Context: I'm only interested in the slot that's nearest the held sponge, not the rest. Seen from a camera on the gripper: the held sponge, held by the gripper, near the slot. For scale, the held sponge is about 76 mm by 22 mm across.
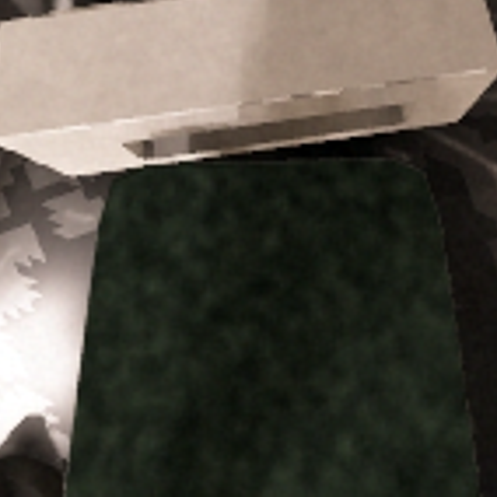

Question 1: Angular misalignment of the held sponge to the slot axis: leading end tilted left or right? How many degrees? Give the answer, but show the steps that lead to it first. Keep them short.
Leading end at [269, 167]
50 mm back along its center line: [271, 419]
If it were straight, that would be at [298, 416]
The difference has a component of 26.4 px left
At about 4.93 px/mm, that's 26.4 / 4.93 = 5.4 mm
Its tail end leans asin(5.4 / 50) = 6° that way, so its leading end points right
Answer: 6 degrees right
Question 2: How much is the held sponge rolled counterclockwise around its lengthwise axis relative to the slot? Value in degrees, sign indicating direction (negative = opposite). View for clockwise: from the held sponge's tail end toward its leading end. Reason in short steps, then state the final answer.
Across its leading end, its midline runs from [139, 170] to [399, 164]
Matched to the slot, that would run from [141, 171] to [399, 162]
So it's rolled about 2° clockwise
Answer: -2
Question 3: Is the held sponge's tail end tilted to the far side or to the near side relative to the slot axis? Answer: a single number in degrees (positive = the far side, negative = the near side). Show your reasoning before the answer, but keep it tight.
If it were straight, the held sponge would be seen about 79° from end-on
It's seen about 78° from end-on
Its tail end leans 79 - 78 = 1° to the near side, so its leading end points to the far side
Answer: -1
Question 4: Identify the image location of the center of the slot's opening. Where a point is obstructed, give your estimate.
[272, 132]
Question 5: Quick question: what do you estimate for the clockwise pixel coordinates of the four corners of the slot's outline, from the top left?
[118, 143], [419, 100], [406, 123], [142, 160]
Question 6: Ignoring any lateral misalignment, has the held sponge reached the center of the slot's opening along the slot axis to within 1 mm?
No
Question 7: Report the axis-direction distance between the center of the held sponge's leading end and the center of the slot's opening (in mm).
11.0
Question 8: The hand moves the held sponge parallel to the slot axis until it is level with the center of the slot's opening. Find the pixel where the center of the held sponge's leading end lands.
[264, 123]
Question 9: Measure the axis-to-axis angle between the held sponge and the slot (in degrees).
6
